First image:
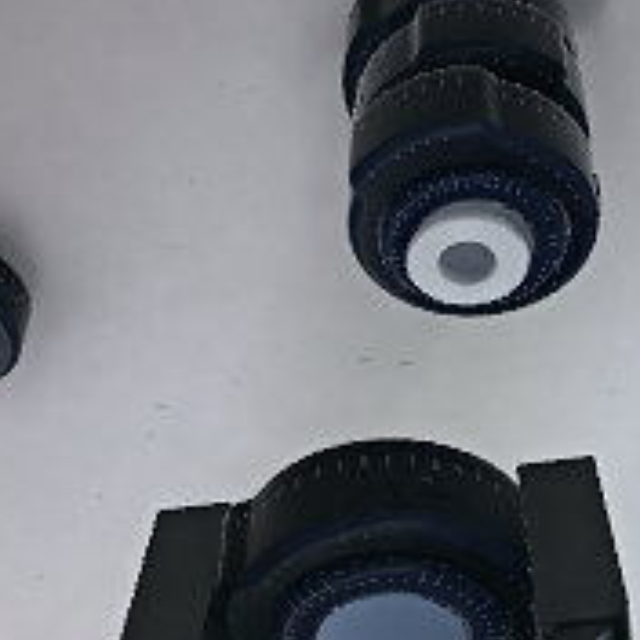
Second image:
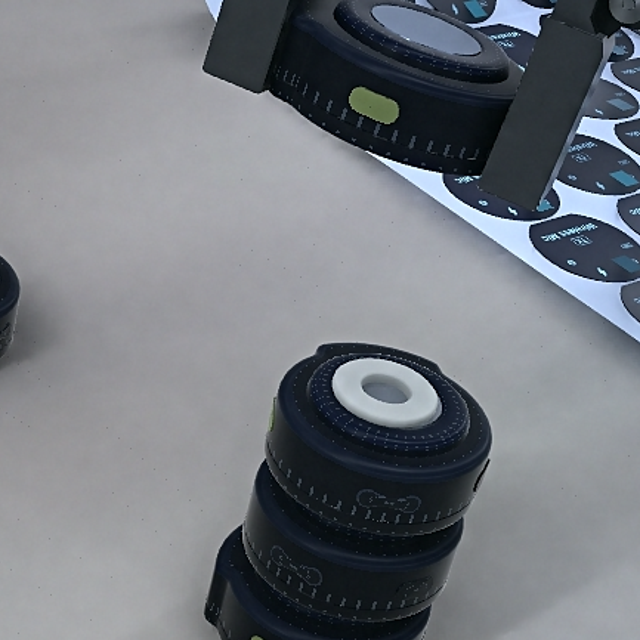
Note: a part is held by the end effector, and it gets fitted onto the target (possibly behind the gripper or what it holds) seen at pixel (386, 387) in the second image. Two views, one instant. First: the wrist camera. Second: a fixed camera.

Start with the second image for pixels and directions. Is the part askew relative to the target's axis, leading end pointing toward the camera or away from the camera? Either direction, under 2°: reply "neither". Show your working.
If it were straight, the part would be seen about 65° from end-on
It's seen about 72° from end-on
Its rear end leans 72 - 65 = 7° away from the camera, so its leading end points toward the camera
Answer: toward

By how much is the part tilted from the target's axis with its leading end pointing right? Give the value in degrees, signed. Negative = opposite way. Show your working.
Leading end at (386, 119)
10 mm back along its center line: (413, 43)
If it were straight, that would be at (407, 44)
The difference has a component of 5.8 px right
At about 8.43 px/mm, that's 5.8 / 8.43 = 0.7 mm
Its rear end leans asin(0.7 / 10) = 4° that way, so its leading end points left
Answer: -4

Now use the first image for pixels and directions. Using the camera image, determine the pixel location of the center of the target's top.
(467, 264)

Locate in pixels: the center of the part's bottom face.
(382, 542)

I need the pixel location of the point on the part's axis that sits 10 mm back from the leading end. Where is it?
(382, 624)

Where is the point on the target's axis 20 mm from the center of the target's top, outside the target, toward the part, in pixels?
(470, 398)

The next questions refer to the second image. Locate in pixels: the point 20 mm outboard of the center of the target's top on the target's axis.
(424, 258)

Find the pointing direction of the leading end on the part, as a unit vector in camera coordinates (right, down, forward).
[-0.34, 0.84, 0.42]

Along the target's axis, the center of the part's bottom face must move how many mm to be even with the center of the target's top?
36.6 mm

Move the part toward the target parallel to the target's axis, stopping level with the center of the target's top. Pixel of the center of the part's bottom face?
(320, 366)

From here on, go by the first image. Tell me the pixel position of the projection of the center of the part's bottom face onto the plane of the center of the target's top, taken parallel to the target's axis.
(390, 277)
